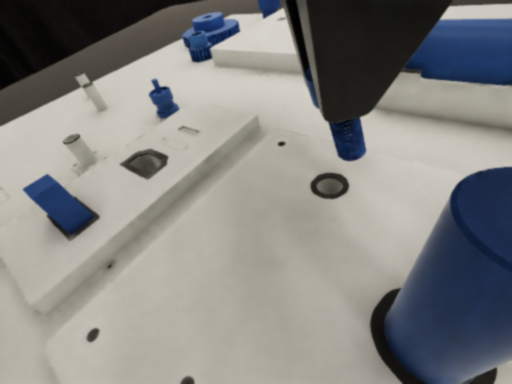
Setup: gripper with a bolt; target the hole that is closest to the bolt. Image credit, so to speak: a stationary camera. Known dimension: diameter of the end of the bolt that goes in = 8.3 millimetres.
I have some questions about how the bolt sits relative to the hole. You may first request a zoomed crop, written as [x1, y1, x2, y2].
[270, 100, 390, 220]
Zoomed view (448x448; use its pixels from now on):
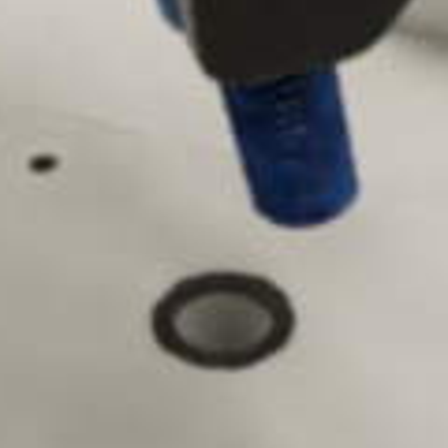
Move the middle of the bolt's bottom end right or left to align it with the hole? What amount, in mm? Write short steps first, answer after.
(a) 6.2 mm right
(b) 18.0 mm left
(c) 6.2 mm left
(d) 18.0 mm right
Leading end at [305, 194], hole at [222, 318]
Gap along the axis ≈ 12.7 mm
Pushed straight in, it lands at [293, 304]
Its miss has a component of 70.4 px right
Scale that way ≈ 11.37 px/mm
Offset = 70.4 / 11.37 = 6.2 mm
Answer: c
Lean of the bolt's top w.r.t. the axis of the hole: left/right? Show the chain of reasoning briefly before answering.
Leading end at [305, 194]
10 mm back along its center line: [282, 100]
If it were straight, that would be at [315, 88]
The difference has a component of 32.6 px left
At about 14.02 px/mm, that's 32.6 / 14.02 = 2.3 mm
Its top leans asin(2.3 / 10) = 13° that way, so its leading end points right
Answer: Left
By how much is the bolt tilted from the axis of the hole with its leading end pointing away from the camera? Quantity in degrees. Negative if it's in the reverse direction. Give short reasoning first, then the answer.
If it were straight, the bolt would be seen about 52° from end-on
It's seen about 47° from end-on
Its top leans 52 - 47 = 5° towards the camera, so its leading end points away from the camera
Answer: +5
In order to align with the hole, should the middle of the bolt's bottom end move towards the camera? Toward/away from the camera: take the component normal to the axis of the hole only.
Yes
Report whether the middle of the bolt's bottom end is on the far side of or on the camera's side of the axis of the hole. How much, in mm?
Far side, 2.2 mm
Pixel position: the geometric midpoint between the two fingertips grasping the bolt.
[262, 9]
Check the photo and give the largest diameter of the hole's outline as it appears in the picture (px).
99 px
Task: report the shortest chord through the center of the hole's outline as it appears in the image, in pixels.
67 px
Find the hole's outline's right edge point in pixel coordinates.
[273, 320]
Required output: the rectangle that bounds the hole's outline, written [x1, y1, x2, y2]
[173, 285, 272, 352]
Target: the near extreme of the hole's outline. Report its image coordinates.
[219, 352]
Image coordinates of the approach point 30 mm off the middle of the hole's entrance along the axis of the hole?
[231, 17]
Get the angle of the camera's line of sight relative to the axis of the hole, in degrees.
45°
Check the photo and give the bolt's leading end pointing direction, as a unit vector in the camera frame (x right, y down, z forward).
[0.42, 0.61, 0.67]
